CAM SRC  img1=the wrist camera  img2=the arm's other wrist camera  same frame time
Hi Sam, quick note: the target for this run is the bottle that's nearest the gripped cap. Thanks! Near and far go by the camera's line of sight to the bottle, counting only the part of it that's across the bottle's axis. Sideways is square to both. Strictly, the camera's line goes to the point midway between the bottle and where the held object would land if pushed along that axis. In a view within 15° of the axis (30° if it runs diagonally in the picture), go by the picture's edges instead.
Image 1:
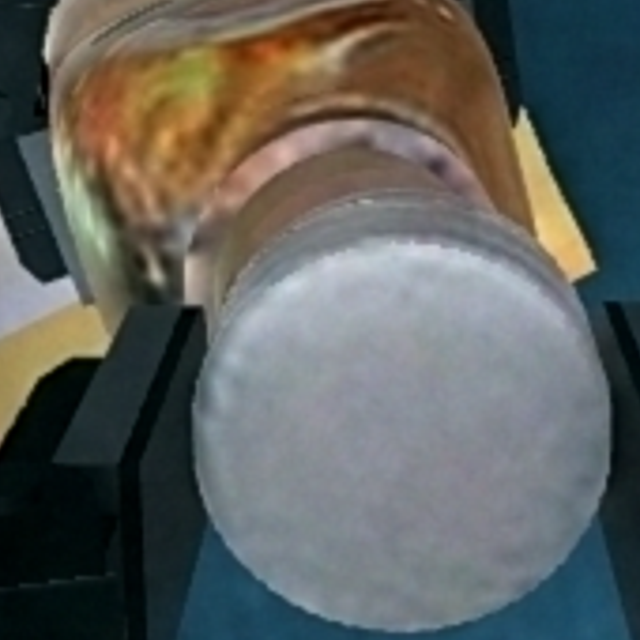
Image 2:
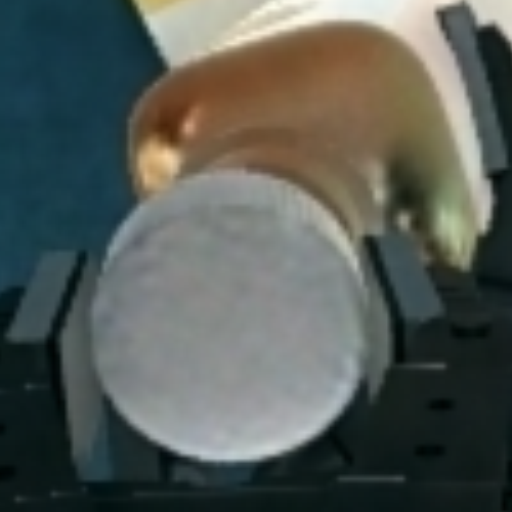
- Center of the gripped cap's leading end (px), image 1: (402, 372)
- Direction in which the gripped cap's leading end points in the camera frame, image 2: [0.03, -0.27, 0.96]
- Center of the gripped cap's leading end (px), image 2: (230, 296)
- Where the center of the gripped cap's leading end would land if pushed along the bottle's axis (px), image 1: (368, 310)
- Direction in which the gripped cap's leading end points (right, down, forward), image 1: [-0.02, -0.20, 0.98]
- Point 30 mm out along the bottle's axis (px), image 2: (213, 326)
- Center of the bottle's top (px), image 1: (366, 310)
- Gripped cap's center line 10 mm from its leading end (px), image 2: (230, 320)
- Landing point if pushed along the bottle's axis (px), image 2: (254, 258)
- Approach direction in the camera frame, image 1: [-0.23, -0.20, 0.95]
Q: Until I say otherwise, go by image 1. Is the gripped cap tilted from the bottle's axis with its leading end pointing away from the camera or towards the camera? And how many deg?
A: 6.2 deg away
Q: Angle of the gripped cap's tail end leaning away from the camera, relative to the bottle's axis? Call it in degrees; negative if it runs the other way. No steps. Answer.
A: -6.2
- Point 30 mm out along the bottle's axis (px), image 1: (428, 421)
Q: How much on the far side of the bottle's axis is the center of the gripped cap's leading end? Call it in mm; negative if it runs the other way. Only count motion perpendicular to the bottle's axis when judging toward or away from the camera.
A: 0
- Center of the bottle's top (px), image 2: (255, 258)
